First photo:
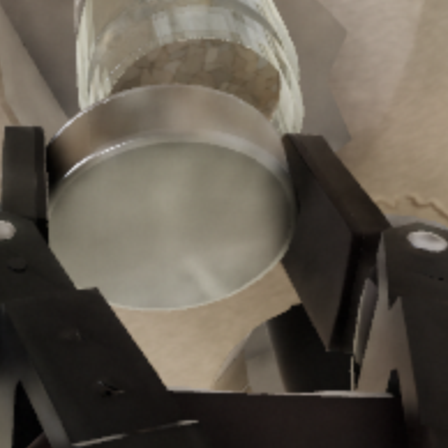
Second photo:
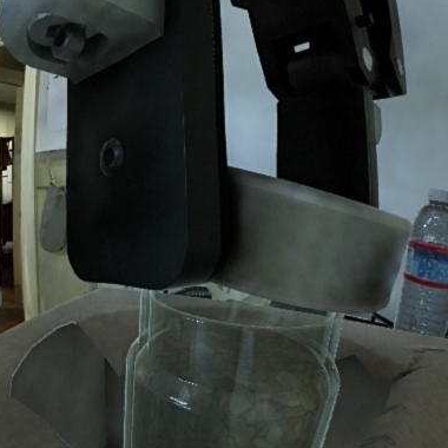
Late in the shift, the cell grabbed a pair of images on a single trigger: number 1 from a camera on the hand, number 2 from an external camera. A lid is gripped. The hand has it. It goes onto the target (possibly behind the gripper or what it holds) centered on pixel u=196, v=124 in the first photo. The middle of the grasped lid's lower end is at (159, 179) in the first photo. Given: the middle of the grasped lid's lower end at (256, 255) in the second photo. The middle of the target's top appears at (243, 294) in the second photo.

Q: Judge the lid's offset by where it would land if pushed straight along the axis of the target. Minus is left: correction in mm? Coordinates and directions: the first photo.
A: 8.5 mm

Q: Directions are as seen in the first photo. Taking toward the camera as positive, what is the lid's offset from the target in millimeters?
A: -4.4 mm

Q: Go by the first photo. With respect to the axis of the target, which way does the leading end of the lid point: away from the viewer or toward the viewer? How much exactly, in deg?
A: toward, 9.3°

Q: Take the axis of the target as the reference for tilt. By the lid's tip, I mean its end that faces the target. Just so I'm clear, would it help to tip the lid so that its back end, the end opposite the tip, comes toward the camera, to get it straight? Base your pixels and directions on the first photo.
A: Yes
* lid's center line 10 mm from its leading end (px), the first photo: (166, 219)
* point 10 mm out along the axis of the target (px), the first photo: (203, 153)
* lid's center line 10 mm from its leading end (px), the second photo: (271, 195)
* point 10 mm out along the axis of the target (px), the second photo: (249, 242)
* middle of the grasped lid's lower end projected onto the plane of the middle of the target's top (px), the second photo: (250, 309)
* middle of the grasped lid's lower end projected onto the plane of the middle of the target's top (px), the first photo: (155, 152)

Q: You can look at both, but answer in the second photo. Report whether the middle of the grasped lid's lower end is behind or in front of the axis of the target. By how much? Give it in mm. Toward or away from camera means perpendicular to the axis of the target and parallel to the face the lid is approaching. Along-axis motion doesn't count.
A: in front, 9.4 mm

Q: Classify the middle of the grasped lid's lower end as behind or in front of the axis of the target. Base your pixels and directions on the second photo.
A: in front
